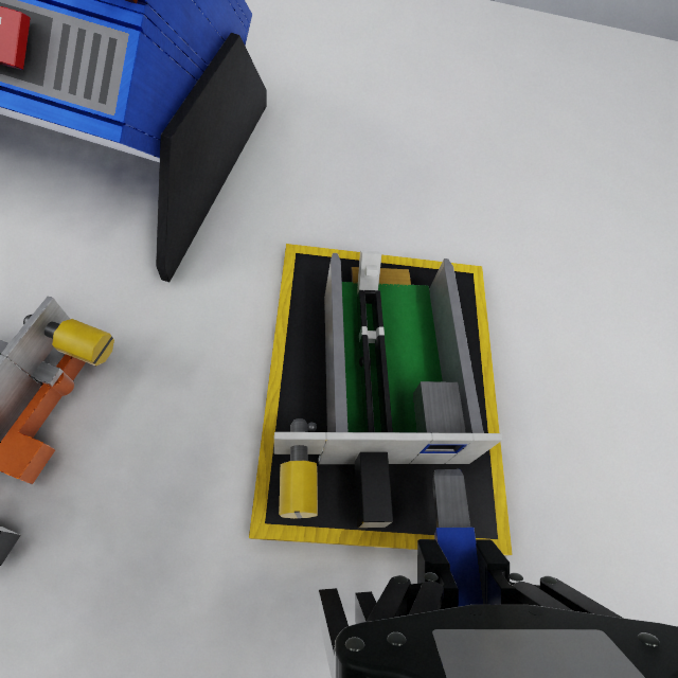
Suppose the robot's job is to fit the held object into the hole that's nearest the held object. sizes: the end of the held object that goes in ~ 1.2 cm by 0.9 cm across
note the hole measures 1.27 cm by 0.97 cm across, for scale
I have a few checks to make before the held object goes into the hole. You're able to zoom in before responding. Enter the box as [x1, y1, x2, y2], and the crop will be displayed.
[370, 430, 550, 610]
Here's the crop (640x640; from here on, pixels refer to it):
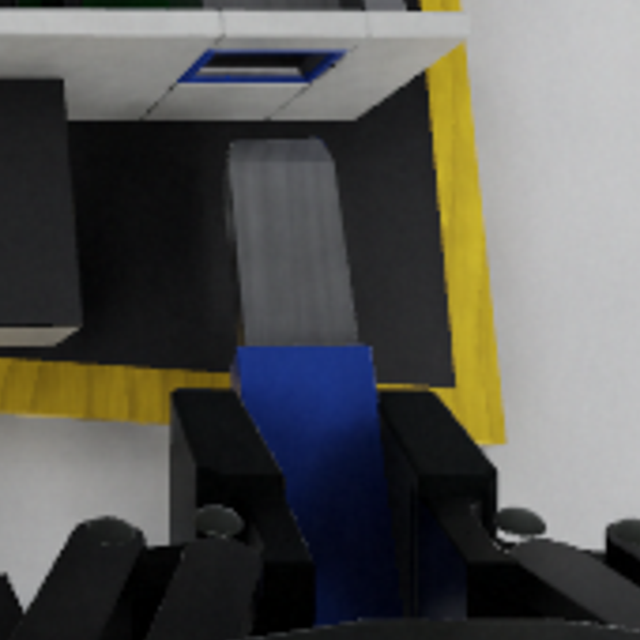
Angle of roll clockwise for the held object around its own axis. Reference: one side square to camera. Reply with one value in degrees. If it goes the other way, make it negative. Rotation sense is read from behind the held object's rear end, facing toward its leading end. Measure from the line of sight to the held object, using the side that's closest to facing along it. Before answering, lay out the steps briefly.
Across its leading end, its midline runs from x=226, y=149 to x=322, y=147
Square to the camera, that would run from x=226, y=151 to x=322, y=145
So it's rolled about 6° clockwise
=> 6
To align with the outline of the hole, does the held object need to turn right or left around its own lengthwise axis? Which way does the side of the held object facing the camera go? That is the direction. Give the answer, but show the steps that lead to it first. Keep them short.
Across its leading end, its midline runs from x=226, y=149 to x=322, y=147
Matched to the hole, that would run from x=227, y=146 to x=320, y=150
So it's rolled about 13° left
=> Right
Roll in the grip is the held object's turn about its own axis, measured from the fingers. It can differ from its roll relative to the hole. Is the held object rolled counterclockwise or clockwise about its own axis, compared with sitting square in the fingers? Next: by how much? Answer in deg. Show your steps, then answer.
Across its leading end, its midline runs from x=226, y=149 to x=322, y=147
Square in the fingers, that would run from x=226, y=147 to x=321, y=149
So it's rolled about 6° counterclockwise
=> Counterclockwise, 6°
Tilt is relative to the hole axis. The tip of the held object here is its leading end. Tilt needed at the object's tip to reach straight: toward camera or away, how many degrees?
Toward, 5°
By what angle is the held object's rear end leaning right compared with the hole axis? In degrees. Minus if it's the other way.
-1
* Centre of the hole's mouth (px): x=261, y=67
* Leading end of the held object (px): x=274, y=148
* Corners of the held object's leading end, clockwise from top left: x=228, y=138, x=325, y=136, x=318, y=158, x=224, y=160
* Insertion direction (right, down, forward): [-0.03, -0.88, 0.48]
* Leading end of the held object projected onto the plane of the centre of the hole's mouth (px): x=262, y=68
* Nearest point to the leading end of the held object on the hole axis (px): x=272, y=147
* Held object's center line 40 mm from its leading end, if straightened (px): x=327, y=533
